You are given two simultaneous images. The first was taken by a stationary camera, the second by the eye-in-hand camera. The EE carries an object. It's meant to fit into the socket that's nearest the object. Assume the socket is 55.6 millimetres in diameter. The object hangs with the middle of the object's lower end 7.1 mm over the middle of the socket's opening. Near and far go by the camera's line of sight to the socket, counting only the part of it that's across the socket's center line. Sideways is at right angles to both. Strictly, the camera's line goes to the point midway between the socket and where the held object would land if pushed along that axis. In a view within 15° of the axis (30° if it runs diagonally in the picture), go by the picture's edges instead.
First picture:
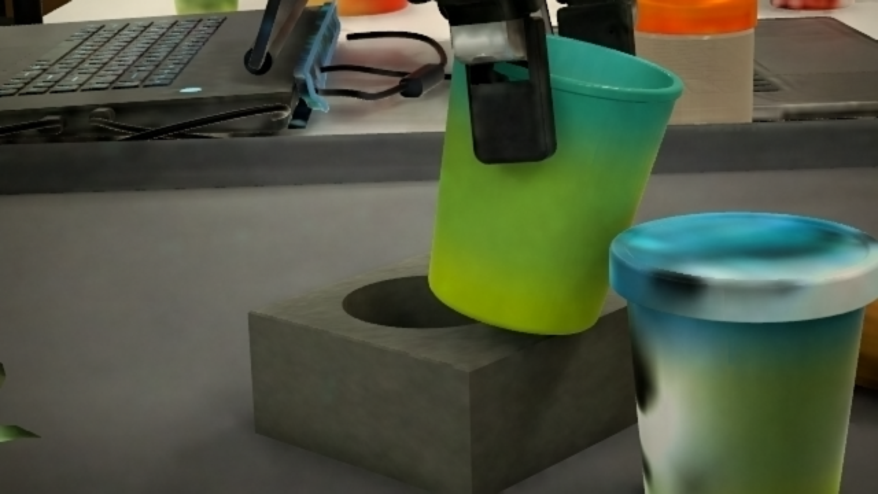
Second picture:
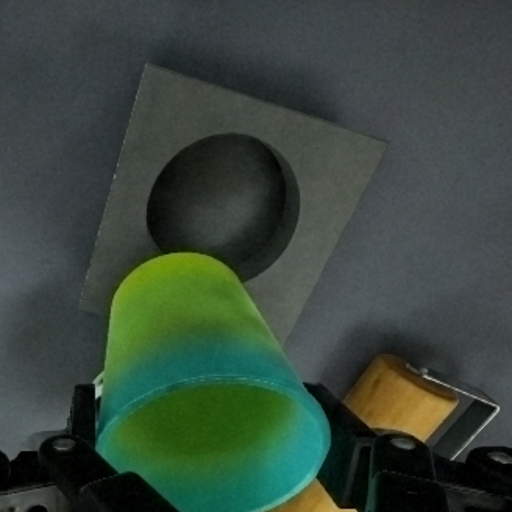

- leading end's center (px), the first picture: [512, 303]
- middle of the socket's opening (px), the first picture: [430, 300]
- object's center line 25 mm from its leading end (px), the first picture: [530, 223]
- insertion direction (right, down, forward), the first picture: [0.03, 0.96, 0.27]
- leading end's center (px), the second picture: [176, 308]
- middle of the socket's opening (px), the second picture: [221, 216]
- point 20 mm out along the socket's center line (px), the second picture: [230, 229]
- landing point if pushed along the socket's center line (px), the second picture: [175, 302]
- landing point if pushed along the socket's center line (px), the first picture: [512, 326]
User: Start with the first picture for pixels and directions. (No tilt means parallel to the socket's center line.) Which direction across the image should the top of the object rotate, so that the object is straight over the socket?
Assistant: Left
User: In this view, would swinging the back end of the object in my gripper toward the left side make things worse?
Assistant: No
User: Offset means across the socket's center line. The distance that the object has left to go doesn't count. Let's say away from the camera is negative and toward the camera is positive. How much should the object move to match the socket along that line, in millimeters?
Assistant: -27.5 mm
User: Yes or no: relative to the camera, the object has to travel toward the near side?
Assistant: No
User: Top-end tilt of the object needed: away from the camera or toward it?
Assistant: The top end needs tilting 2° away from the camera.
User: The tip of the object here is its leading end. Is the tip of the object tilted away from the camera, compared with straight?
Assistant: Yes
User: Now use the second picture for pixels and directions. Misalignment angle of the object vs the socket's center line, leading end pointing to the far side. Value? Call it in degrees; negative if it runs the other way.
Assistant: -13
